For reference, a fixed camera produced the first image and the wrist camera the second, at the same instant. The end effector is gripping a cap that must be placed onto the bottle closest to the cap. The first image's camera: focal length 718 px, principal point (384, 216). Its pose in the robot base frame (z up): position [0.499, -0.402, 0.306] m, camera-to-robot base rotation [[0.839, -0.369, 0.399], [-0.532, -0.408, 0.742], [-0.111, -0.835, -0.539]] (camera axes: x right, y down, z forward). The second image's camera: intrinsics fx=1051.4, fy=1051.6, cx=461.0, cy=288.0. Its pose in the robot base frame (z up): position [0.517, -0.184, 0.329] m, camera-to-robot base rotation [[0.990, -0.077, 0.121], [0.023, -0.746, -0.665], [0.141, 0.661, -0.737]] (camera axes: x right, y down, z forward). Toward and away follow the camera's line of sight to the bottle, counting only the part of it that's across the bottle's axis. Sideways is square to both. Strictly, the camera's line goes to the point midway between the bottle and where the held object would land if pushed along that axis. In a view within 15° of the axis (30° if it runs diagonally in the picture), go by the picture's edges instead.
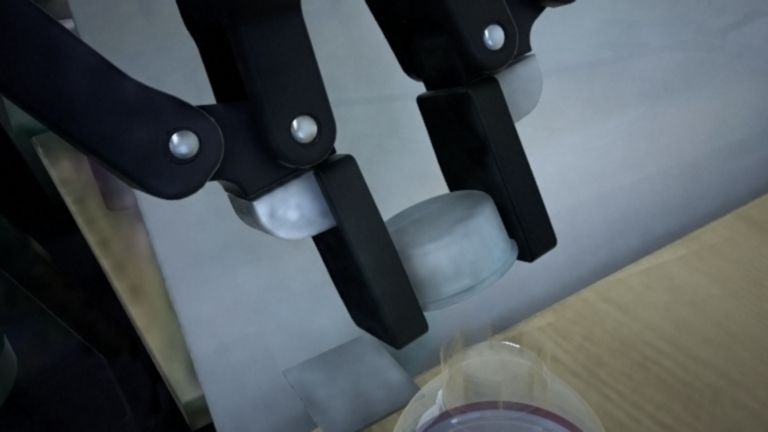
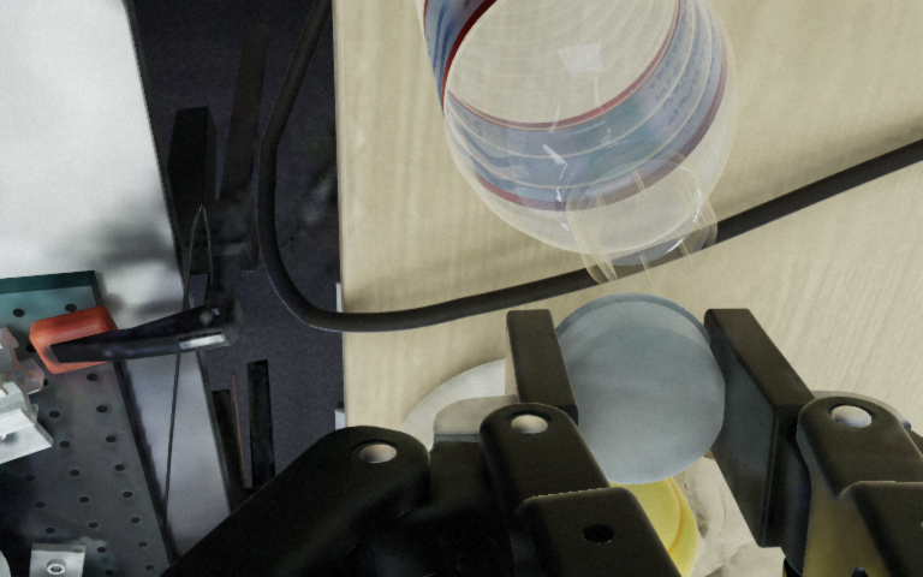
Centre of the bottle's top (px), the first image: (494, 350)
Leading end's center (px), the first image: (448, 273)
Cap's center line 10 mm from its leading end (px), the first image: (430, 229)
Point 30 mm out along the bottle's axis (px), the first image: (490, 245)
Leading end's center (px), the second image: (626, 375)
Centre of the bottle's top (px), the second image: (650, 243)
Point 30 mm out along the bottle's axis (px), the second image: (701, 359)
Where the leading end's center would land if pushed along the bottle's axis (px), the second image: (584, 256)
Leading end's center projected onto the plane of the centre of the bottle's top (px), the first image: (457, 379)

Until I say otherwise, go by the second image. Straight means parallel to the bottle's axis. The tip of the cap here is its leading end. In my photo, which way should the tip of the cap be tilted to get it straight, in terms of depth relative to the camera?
Toward the camera

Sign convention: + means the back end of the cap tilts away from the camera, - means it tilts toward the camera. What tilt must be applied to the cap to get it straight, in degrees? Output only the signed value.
+21

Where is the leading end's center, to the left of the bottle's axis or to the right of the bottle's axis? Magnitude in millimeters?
Left, 12 mm

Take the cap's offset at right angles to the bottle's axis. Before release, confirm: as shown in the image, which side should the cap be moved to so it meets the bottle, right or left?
Right
